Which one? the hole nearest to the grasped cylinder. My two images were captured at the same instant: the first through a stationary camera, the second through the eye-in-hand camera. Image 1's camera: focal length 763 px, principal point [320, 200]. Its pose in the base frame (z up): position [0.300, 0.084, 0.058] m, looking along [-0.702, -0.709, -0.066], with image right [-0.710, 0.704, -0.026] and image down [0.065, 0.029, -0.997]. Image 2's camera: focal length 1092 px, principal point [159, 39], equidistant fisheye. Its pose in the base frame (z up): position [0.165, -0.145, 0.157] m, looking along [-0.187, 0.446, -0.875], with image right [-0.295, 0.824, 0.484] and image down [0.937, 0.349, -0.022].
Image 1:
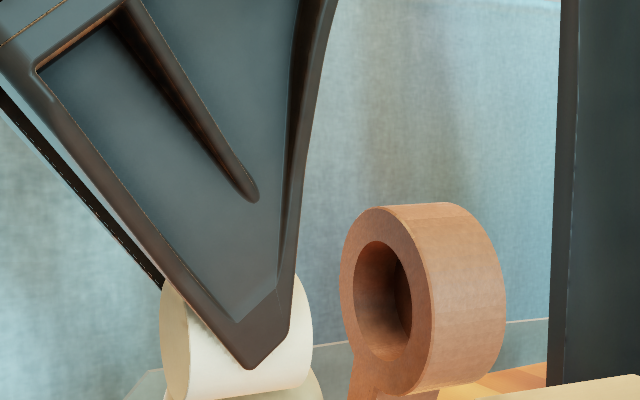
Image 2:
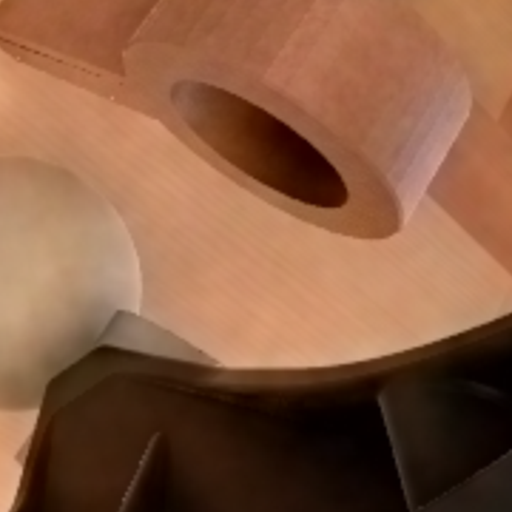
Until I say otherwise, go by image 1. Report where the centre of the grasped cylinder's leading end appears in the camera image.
[289, 326]
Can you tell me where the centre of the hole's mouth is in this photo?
[380, 300]
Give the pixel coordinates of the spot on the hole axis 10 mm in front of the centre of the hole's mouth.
[347, 304]
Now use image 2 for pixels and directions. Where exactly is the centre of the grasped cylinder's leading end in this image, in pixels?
[195, 361]
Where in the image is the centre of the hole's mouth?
[257, 146]
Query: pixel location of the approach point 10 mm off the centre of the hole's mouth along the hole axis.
[222, 198]
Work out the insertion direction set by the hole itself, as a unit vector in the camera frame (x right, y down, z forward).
[0.56, -0.76, 0.33]
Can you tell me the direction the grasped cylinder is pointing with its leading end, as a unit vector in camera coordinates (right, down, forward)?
[0.55, -0.76, 0.35]
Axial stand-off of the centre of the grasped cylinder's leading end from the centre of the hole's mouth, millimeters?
32.2 mm
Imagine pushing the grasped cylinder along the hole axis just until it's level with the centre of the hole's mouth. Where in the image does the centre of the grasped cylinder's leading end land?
[305, 193]
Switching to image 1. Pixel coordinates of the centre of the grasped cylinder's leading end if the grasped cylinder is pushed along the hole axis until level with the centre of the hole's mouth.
[404, 311]
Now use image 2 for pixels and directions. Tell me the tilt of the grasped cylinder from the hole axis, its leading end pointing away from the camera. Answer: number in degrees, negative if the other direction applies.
1
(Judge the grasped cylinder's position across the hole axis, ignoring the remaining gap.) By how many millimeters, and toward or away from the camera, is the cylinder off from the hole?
7.2 mm away from the camera.
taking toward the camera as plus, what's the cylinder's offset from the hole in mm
-7.2 mm
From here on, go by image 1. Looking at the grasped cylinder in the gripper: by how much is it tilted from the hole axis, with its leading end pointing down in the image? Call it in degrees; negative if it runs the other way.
1
